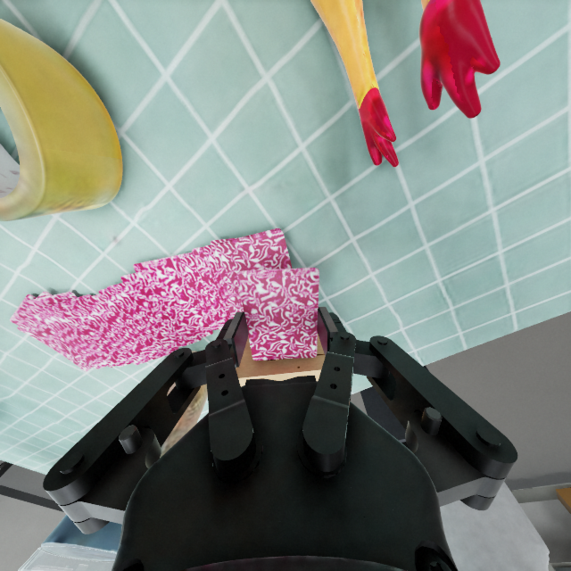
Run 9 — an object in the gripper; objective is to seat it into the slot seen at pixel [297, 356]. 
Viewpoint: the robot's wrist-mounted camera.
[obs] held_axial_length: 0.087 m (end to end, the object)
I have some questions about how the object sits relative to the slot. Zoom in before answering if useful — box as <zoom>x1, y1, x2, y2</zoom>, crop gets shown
<zoom>200, 210, 380, 390</zoom>
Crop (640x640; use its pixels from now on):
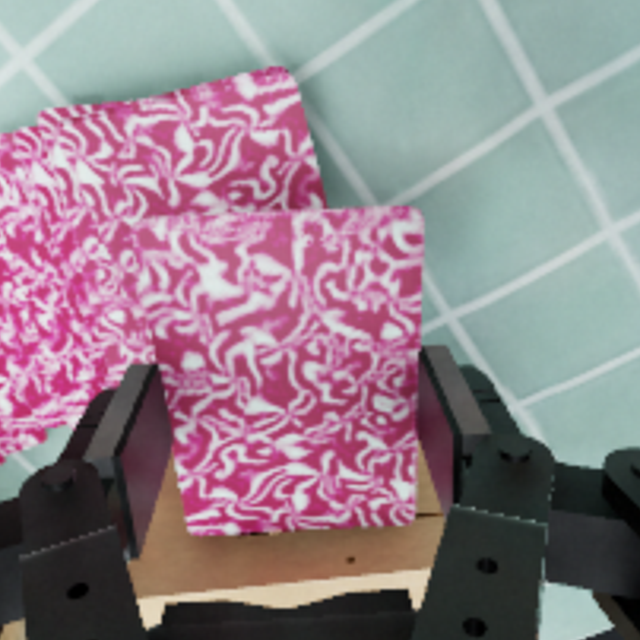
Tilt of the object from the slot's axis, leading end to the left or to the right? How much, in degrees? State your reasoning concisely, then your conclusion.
Leading end at [301, 530]
50 mm back along its center line: [288, 367]
If it were straight, that would be at [271, 370]
The difference has a component of 16.5 px to the right
At about 4.65 px/mm, that's 16.5 / 4.65 = 3.5 mm
Its back end leans asin(3.5 / 50) = 4° that way, so its leading end points to the left
So: Left, 4°
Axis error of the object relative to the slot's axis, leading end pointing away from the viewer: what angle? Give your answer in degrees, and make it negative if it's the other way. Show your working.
Leading end at [301, 530]
50 mm back along its center line: [288, 367]
If it were straight, that would be at [271, 370]
The difference has a component of 0.9 px away from the viewer
At about 2.79 px/mm, that's 0.9 / 2.79 = 0.3 mm
Its back end leans asin(0.3 / 50) = 0° that way
So: 0
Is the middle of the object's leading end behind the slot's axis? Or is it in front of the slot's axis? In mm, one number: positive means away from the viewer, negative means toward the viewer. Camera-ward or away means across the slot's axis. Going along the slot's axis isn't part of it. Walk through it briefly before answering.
Leading end at [301, 530], slot at [347, 521]
Gap along the axis ≈ 3.0 mm
Pushed straight in, it lands at [303, 538]
Its miss has a component of 9.2 px toward the viewer
Scale that way ≈ 3.21 px/mm
Offset = 9.2 / 3.21 = 2.9 mm
So: -2.9
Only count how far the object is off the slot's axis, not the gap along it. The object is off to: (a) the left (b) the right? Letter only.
a
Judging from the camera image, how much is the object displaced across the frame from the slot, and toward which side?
11.7 mm toward the left
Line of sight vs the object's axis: 41°
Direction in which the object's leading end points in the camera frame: [0.06, 0.88, 0.47]
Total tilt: 4°
